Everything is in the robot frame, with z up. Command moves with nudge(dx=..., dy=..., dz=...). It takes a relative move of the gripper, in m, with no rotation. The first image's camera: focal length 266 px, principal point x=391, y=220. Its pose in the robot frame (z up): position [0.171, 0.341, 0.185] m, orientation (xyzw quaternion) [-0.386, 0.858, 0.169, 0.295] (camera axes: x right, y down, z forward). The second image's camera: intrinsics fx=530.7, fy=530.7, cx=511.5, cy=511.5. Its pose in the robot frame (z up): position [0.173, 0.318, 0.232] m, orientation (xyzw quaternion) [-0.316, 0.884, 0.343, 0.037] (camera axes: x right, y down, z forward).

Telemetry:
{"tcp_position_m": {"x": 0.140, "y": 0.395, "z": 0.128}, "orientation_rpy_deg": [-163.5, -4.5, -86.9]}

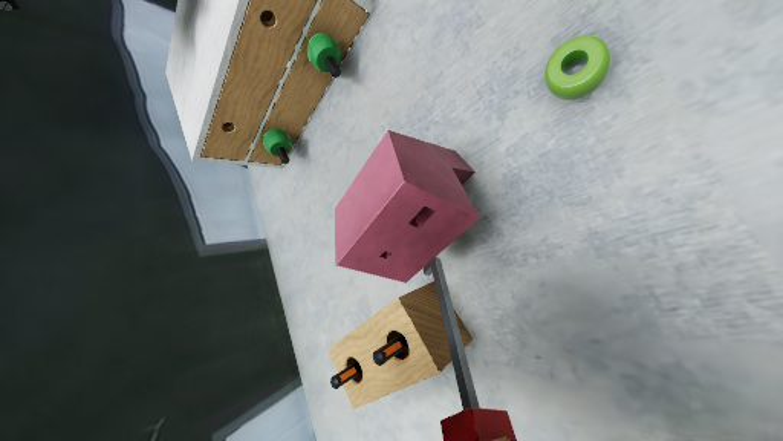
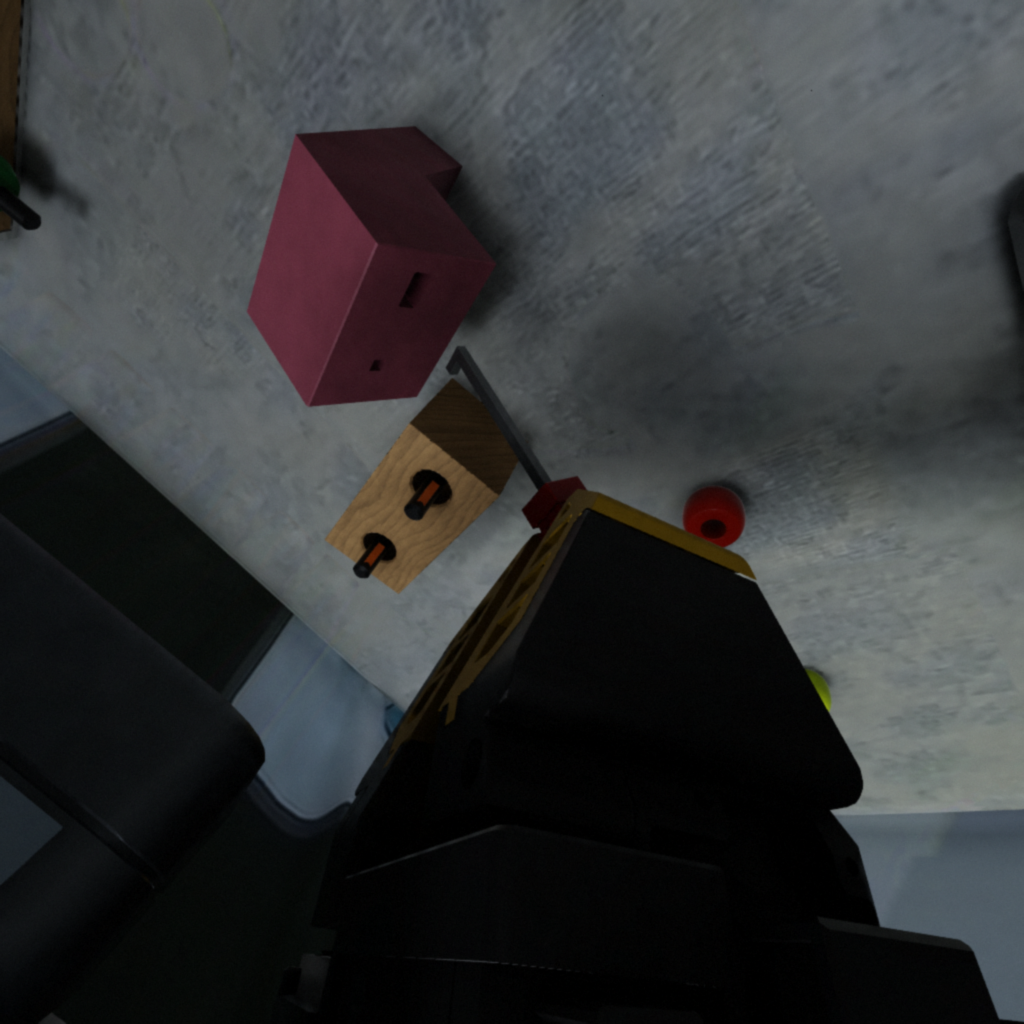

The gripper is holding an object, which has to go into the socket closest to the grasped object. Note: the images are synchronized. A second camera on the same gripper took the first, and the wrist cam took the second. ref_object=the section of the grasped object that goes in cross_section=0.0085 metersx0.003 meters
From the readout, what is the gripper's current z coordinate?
0.128 m

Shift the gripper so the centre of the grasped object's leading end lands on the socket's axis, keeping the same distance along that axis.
nudge(dx=-0.001, dy=-0.002, dz=-0.002)
